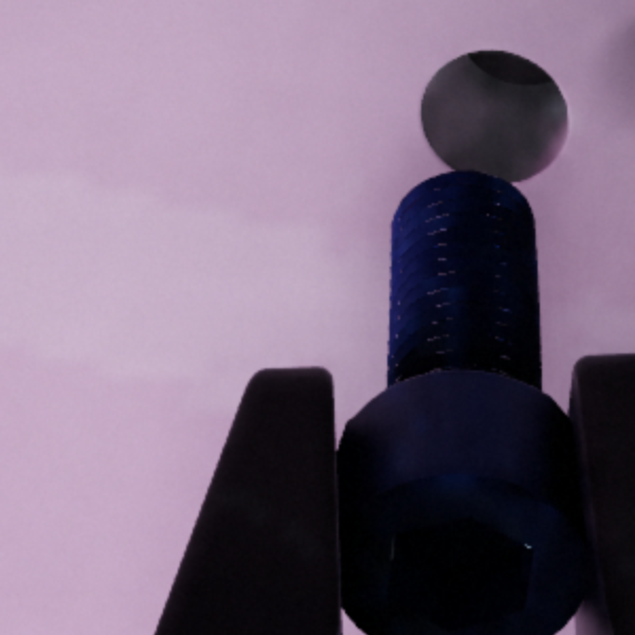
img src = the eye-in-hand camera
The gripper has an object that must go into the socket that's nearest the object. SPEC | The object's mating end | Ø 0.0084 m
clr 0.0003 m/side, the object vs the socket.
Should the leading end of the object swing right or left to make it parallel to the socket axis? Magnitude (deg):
right, 10°

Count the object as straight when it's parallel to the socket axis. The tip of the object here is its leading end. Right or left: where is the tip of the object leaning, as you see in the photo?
left

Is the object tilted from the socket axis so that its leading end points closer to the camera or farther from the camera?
closer

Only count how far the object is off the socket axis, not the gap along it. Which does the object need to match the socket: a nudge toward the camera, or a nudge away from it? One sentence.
It needs a nudge toward the camera.

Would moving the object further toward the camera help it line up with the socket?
Yes
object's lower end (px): (463, 222)
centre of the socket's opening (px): (494, 118)
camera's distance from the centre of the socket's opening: 16.0 cm
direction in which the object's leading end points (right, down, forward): [0.01, -0.53, 0.85]
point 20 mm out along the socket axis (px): (444, 283)
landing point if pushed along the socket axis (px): (492, 127)
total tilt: 11°
